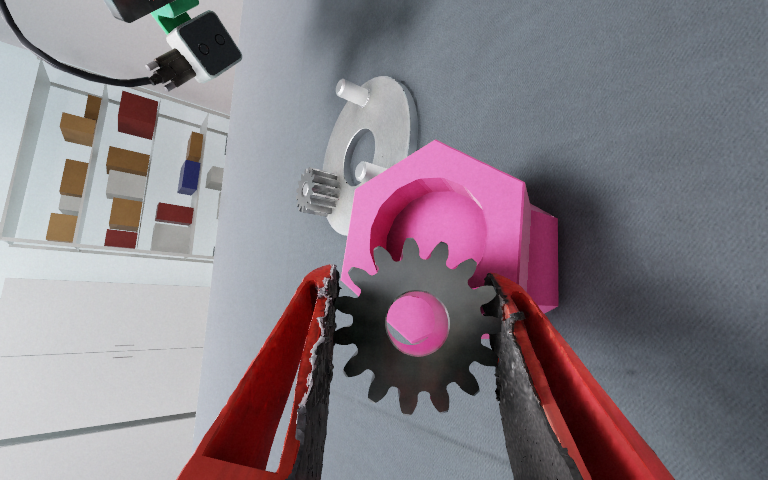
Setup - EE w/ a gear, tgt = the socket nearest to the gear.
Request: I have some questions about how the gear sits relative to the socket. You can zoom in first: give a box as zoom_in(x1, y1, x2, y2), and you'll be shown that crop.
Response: zoom_in(200, 50, 630, 480)
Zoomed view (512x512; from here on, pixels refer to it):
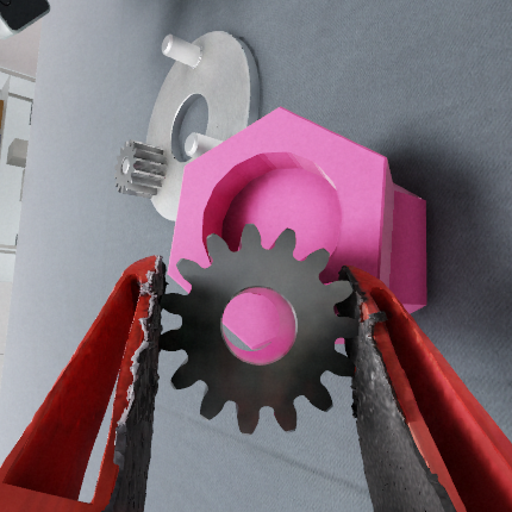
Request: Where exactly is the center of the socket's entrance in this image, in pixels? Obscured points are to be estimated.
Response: (266, 220)
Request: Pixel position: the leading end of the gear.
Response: (250, 321)
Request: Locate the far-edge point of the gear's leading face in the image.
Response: (179, 285)
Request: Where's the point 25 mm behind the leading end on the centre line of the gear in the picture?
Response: (258, 324)
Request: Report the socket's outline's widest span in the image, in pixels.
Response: 148 px
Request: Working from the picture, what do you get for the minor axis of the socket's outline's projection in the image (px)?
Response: 134 px
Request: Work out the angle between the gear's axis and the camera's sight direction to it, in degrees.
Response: 4°
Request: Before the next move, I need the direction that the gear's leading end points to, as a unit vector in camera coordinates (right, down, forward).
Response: [0.01, 0.20, 0.98]
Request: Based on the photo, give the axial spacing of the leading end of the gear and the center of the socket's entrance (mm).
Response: 16 mm
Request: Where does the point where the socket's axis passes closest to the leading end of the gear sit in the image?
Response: (246, 206)
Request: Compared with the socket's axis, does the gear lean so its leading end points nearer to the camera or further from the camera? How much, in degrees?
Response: Further, 25°
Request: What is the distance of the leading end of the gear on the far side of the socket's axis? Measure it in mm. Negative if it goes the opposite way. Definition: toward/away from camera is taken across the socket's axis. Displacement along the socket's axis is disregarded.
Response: -14
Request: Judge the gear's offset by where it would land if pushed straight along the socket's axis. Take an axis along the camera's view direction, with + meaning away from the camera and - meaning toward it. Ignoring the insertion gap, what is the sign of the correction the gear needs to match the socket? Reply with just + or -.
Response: +
